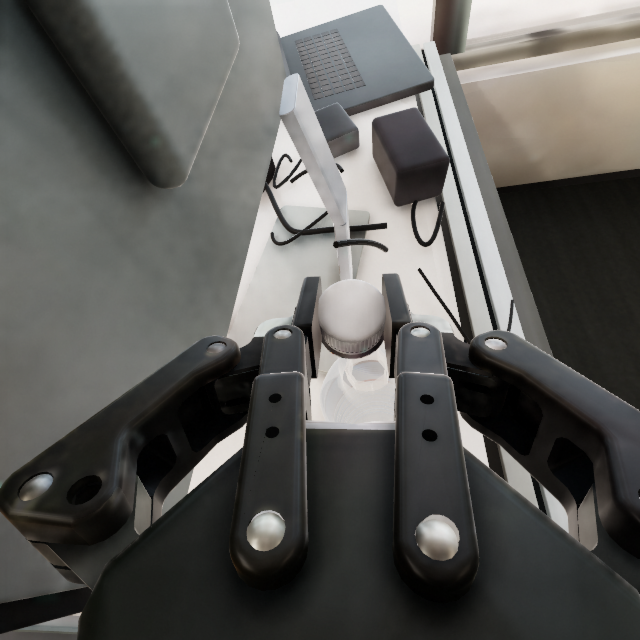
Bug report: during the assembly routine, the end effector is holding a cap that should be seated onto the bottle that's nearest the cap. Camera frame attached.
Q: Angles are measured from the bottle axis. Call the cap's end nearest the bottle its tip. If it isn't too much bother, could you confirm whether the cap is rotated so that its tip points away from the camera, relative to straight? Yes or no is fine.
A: Yes

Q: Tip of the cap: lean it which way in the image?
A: Right

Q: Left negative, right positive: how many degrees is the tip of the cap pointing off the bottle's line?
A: -4.0°

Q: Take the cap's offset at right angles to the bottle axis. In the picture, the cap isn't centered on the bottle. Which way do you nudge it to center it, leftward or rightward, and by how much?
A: Rightward, 3.4 mm

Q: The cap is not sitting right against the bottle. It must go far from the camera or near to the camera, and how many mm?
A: Near to the camera, by 1.0 mm.

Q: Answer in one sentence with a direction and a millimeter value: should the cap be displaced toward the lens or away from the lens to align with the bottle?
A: It should be displaced 1.0 mm toward the lens.
